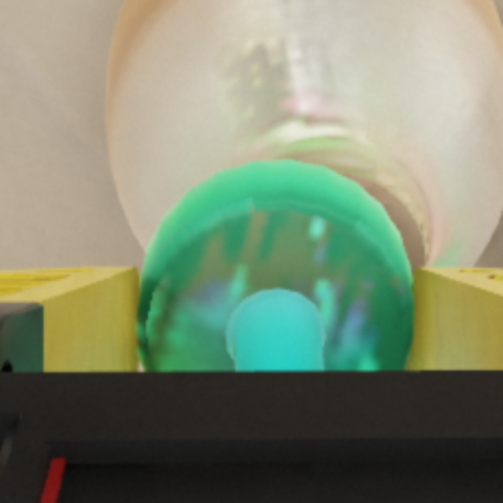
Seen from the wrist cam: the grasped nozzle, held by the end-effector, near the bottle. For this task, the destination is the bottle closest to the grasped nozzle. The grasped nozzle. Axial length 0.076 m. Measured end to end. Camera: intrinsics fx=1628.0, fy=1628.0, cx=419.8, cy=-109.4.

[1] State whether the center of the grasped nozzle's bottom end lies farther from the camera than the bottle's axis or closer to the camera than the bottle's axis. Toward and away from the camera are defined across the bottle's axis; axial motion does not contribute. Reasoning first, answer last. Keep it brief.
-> Leading end at (276, 285), bottle at (330, 264)
Gap along the axis ≈ 10.7 mm
Pushed straight on, it lands at (274, 248)
Its miss has a component of 21.9 px closer to the camera
Scale that way ≈ 7.49 px/mm
Offset = 21.9 / 7.49 = 2.9 mm
=> closer
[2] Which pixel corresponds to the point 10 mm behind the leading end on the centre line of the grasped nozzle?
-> (276, 323)
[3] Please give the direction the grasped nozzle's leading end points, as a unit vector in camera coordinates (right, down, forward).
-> [-0.09, -0.19, 0.98]
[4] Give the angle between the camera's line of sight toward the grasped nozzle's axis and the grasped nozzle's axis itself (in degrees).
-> 24
